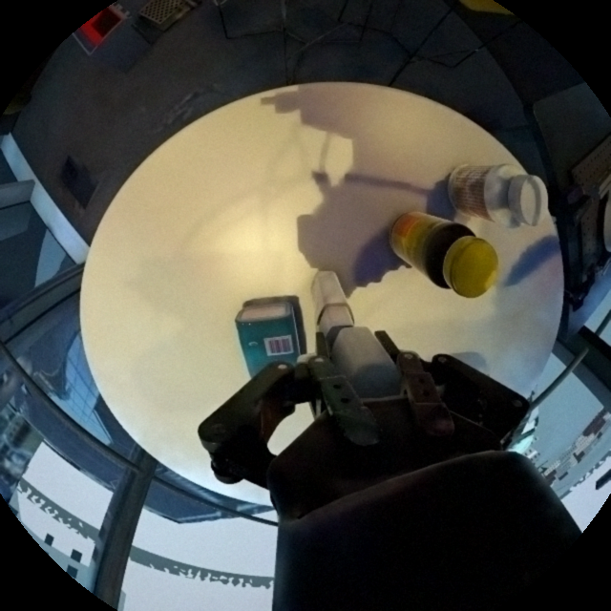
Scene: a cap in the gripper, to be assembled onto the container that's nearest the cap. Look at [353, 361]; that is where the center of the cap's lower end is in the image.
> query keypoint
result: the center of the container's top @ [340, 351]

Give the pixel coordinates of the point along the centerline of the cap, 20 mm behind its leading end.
[360, 378]
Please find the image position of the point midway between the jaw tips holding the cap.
[350, 344]
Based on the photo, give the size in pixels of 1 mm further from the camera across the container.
1.2
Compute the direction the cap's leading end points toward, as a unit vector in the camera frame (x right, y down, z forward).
[-0.04, -0.28, 0.96]
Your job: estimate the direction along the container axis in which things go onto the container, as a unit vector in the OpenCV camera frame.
[-0.03, -0.45, 0.89]
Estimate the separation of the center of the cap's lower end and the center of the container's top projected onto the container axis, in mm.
12.5
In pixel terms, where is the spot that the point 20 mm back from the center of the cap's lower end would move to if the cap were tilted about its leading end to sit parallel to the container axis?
[359, 383]
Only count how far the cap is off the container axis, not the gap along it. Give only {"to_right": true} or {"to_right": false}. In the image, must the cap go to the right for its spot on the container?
{"to_right": false}
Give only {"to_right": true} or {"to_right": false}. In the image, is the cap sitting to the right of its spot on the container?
{"to_right": true}
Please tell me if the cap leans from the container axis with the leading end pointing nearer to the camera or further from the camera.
Further
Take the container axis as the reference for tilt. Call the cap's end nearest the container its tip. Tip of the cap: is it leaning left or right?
Left.
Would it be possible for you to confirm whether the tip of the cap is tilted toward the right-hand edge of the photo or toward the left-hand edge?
It is tilted toward the left-hand edge.
